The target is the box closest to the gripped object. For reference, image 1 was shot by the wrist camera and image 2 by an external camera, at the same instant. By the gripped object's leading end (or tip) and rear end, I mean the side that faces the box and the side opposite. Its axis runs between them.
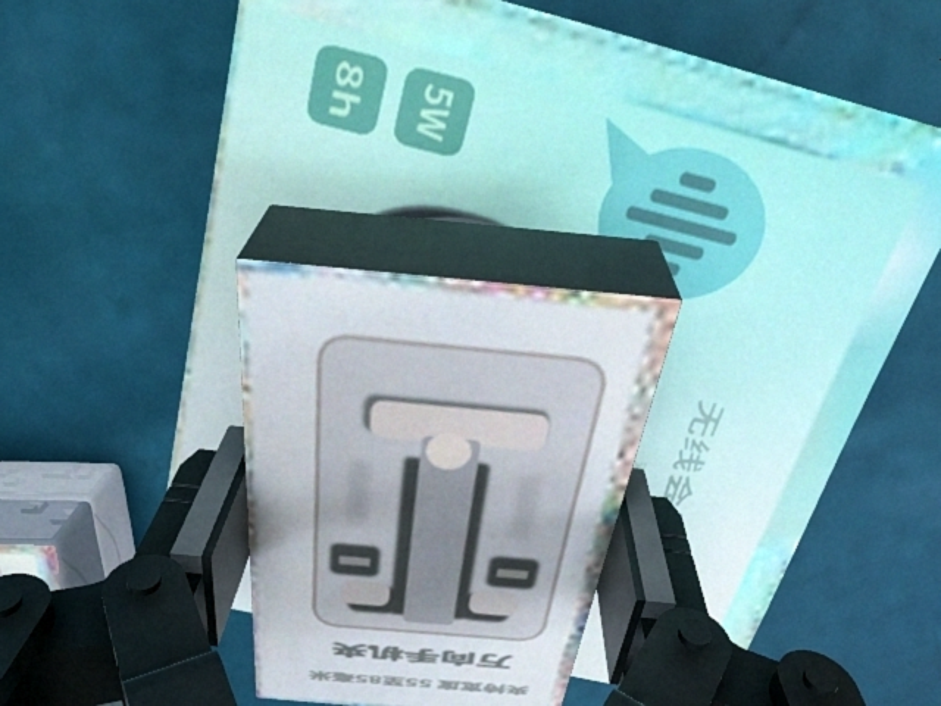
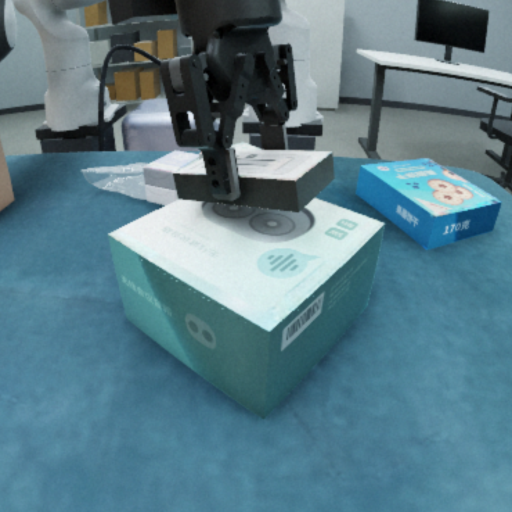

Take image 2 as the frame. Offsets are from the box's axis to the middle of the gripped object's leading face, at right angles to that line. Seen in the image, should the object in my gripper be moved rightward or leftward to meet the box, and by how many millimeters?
Leftward, 4 mm
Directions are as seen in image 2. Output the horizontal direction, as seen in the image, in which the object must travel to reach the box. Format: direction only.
left
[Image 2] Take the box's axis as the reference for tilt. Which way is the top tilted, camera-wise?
Away from the camera.
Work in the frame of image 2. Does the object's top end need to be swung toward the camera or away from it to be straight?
The top end needs to be swung toward the camera.
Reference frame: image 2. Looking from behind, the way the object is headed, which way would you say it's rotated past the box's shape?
Counterclockwise.
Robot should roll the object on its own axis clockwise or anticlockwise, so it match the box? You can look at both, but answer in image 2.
clockwise
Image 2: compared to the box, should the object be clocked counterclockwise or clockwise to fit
clockwise
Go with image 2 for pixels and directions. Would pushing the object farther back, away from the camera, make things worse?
Yes
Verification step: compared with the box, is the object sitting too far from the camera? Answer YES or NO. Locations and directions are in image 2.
YES
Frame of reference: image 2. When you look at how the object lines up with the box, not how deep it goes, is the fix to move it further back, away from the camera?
No
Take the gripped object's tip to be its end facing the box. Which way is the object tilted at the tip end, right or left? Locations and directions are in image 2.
Right
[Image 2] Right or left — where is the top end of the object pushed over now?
It is pushed over to the left.
